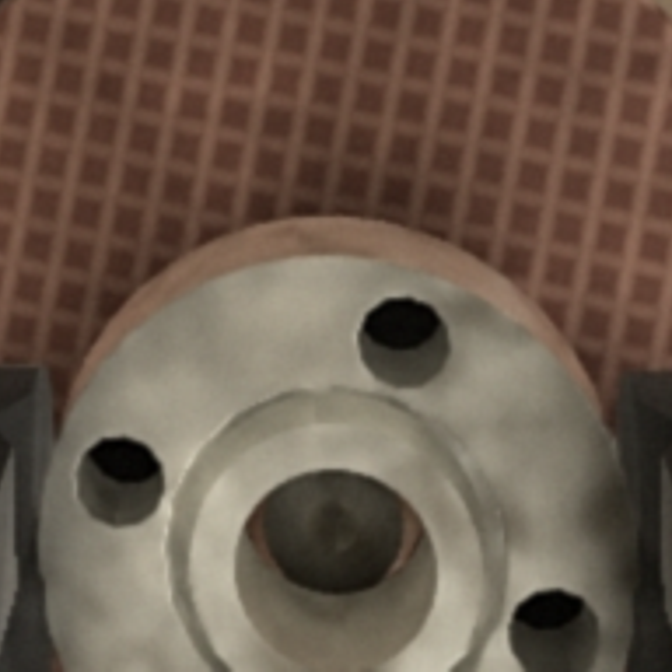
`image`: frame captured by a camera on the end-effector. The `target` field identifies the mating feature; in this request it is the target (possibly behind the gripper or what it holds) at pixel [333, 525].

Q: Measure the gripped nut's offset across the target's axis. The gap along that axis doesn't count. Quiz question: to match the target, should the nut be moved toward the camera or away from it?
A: Away from it
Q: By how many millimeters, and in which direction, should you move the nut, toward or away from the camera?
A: 2.2 mm away from the camera
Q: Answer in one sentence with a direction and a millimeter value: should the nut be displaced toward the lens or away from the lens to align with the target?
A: It should be displaced 2.2 mm away from the lens.
